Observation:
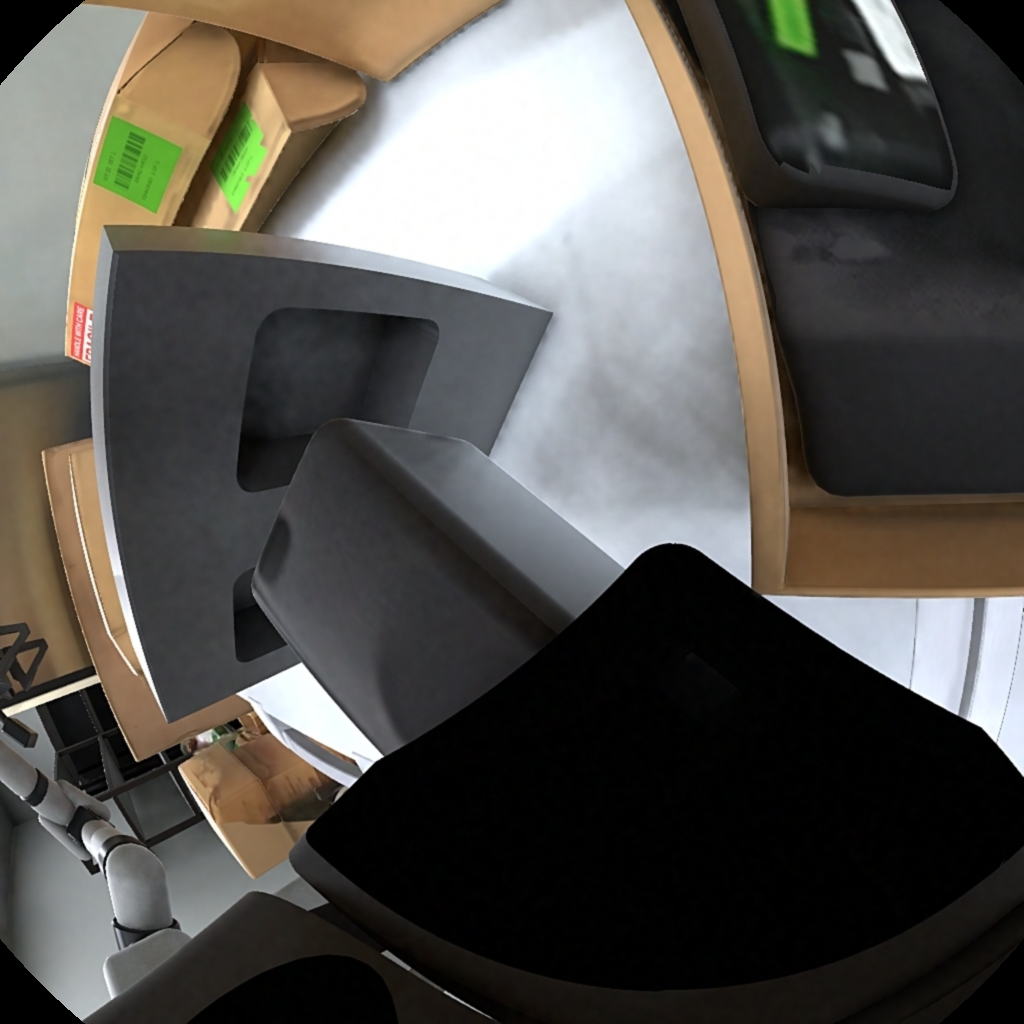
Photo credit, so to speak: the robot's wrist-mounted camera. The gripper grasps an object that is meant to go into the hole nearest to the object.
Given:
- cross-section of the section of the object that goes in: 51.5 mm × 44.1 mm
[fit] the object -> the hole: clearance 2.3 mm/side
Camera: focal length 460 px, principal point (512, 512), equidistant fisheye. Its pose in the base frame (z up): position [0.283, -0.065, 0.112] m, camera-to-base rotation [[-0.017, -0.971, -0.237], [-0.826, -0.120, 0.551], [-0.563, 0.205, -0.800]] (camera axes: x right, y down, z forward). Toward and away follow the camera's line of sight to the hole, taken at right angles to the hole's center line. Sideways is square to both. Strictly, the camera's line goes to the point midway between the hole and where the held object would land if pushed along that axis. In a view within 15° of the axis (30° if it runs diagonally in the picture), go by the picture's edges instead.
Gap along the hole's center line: 27 mm
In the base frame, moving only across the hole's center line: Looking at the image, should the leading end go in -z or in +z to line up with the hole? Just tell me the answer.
-z
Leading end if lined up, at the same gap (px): (403, 455)
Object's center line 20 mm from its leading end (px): (416, 562)
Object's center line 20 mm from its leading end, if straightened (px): (413, 561)
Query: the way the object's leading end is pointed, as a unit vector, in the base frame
[0.53, 0.85, 0.05]
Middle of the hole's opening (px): (341, 401)
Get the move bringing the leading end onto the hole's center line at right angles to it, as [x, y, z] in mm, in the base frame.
[10.2, -5.8, -9.6]
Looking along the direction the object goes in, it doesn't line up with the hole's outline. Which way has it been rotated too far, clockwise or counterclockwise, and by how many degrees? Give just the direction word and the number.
clockwise 15.3
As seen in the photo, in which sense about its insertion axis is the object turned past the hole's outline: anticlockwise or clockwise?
clockwise
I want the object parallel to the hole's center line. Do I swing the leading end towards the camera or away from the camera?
Away
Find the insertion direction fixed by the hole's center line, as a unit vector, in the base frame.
[0.50, 0.87, 0.00]
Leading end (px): (358, 504)
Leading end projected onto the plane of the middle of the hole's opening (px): (301, 443)
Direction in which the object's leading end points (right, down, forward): [-0.74, -0.61, 0.30]
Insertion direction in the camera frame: [-0.72, -0.59, 0.36]
